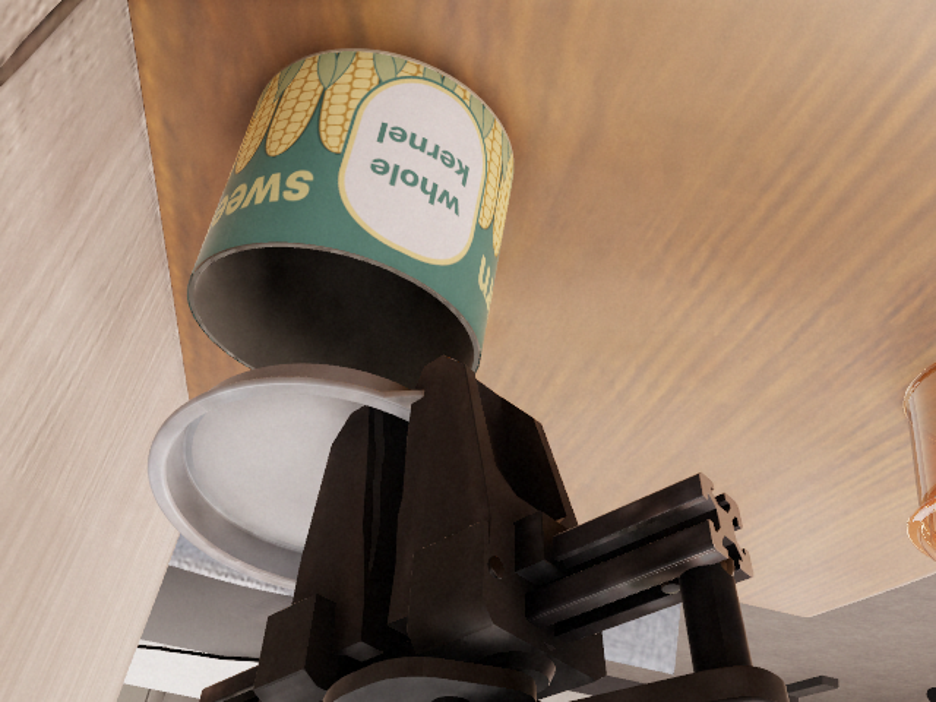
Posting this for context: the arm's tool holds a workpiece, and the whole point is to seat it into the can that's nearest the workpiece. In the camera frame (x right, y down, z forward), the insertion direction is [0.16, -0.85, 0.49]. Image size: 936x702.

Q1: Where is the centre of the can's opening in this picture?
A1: (334, 334)
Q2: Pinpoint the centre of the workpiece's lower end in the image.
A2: (331, 469)
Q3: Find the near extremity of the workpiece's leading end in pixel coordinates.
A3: (359, 368)
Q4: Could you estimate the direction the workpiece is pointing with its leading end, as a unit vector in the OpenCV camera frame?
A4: [0.07, -0.69, 0.72]
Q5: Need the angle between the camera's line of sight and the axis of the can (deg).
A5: 61 deg
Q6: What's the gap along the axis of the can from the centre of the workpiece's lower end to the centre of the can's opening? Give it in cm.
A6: 3.22 cm
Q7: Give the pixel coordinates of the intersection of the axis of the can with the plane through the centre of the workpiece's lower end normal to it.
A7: (297, 469)
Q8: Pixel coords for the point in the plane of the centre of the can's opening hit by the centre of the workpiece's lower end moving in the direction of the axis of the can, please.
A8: (367, 331)
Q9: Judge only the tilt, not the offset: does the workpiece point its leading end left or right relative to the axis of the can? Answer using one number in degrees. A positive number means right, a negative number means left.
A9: -1
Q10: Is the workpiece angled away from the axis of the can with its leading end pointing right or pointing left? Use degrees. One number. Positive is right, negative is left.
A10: -1
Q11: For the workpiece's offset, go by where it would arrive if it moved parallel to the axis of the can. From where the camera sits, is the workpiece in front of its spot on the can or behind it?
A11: in front
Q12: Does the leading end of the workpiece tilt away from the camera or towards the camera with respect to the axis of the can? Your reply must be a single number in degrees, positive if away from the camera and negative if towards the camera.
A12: 17
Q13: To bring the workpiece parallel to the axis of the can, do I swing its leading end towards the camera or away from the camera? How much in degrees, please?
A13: Towards, 17 deg
